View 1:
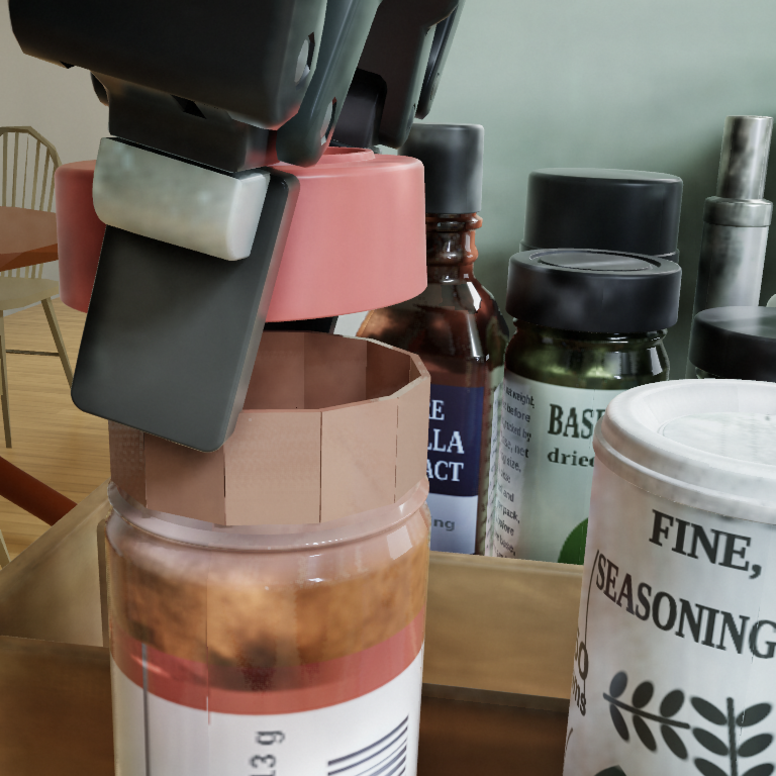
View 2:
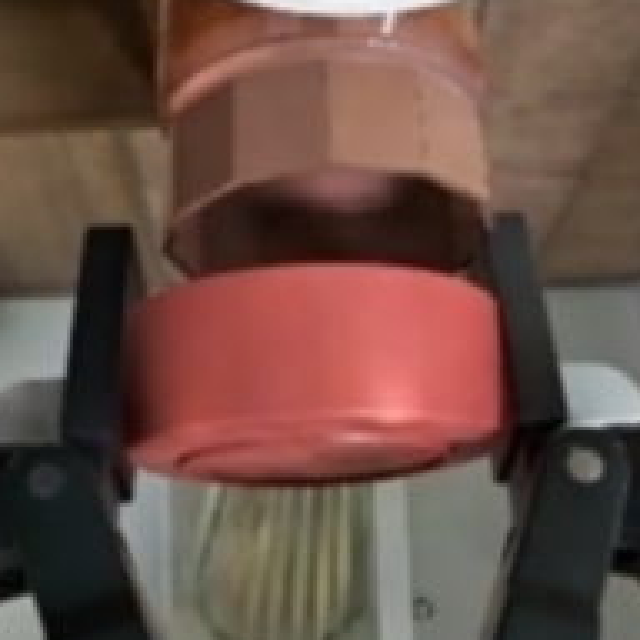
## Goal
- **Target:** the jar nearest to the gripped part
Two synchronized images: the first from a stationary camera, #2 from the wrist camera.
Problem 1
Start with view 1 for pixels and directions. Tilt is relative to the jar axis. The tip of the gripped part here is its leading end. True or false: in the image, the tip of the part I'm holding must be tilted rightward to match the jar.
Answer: False

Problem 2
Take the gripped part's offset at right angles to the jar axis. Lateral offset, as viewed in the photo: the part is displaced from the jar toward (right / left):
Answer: Left

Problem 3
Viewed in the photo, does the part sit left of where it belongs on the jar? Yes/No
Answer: Yes

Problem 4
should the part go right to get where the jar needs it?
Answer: yes

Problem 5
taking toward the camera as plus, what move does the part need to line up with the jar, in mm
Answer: +4.8 mm

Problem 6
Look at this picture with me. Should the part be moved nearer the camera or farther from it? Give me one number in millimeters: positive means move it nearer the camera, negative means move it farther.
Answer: +4.8 mm
